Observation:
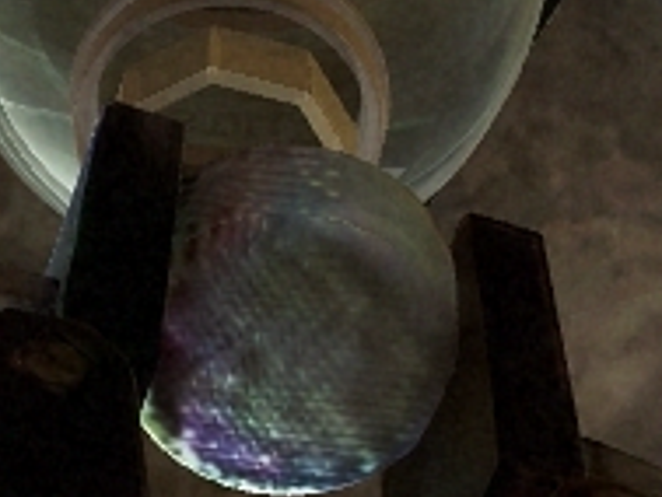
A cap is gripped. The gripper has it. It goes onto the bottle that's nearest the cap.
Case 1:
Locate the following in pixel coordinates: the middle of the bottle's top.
[225, 185]

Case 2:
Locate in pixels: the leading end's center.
[289, 288]

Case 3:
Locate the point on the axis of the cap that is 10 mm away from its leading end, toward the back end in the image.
[287, 359]

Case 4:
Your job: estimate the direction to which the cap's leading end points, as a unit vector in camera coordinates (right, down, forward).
[-0.01, -0.42, 0.91]

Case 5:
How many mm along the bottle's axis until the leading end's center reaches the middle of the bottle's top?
5.1 mm

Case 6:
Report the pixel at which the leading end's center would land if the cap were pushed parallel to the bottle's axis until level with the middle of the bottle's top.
[289, 255]

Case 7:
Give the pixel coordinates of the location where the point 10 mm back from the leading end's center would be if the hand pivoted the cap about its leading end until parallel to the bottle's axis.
[289, 358]

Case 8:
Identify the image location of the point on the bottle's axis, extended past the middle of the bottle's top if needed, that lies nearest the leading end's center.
[224, 216]

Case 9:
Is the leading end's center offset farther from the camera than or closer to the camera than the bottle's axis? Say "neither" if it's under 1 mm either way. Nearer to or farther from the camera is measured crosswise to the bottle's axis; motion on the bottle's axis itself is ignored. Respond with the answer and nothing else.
Farther

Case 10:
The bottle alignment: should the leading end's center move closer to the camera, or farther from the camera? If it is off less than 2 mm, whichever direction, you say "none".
Closer

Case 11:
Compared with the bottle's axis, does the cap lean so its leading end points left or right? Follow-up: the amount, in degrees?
1.2° right

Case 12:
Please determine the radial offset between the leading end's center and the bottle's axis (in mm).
8.4

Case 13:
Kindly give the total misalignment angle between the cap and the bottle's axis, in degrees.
1.2
